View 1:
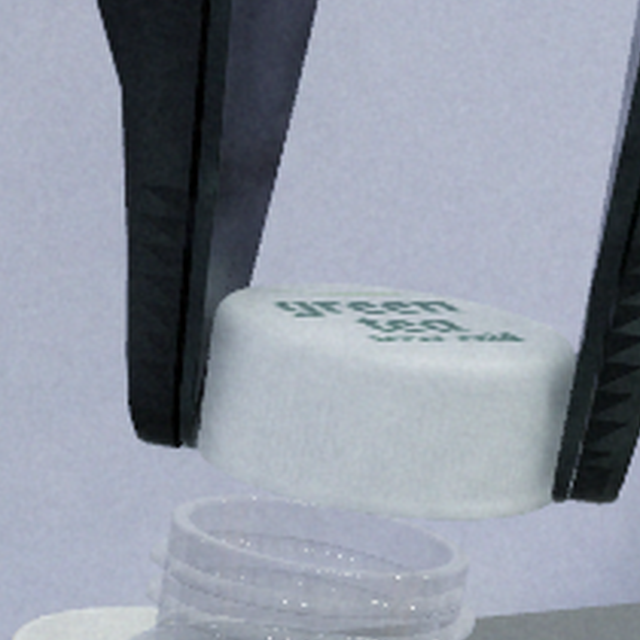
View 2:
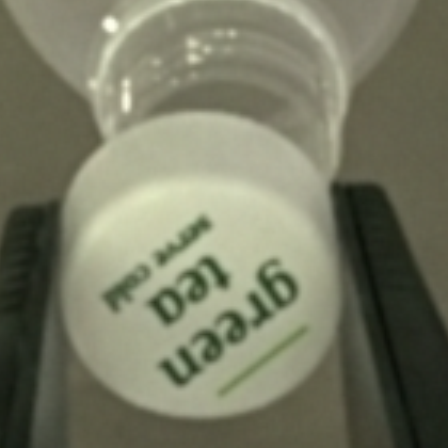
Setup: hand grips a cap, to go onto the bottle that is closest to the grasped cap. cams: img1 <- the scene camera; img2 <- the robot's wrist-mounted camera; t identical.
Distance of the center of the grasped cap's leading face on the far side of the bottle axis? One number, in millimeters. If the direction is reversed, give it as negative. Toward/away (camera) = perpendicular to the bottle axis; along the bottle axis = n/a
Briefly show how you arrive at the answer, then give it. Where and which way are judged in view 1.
View 1: leading end at (376, 465), bottle at (321, 532)
View 2: leading end at (198, 232), bottle at (223, 164)
Let g be the gap along the axis, d the offset away from view 1's camera, and s the offset to the right in view 1
s ≈ 3.6 mm
In view 1 it looks 6.2 mm out along the axis: 0.97 g + 0.22 d = 6.2
In view 2 it looks 7.1 mm out along the axis: 0.59 g + 0.8 d + 0.06 s = 7.1
Solving: g = 5.3 mm, d = 4.7 mm
Answer: 4.7
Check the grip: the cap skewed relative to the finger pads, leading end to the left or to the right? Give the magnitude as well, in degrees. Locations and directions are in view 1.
0°
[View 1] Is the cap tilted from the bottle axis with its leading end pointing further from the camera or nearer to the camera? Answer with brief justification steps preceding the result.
Leading end at (376, 465)
10 mm back along its center line: (393, 348)
If it were straight, that would be at (396, 347)
The difference has a component of 1.1 px nearer to the camera
At about 1.69 px/mm, that's 1.1 / 1.69 = 0.7 mm
Its back end leans asin(0.7 / 10) = 4° that way, so its leading end points further from the camera
Answer: Further
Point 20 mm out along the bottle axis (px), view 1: (360, 290)
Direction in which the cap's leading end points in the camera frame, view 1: [-0.11, 0.93, 0.34]
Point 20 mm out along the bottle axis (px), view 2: (230, 285)
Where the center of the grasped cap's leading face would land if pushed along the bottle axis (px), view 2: (197, 201)
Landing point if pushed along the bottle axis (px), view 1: (366, 527)
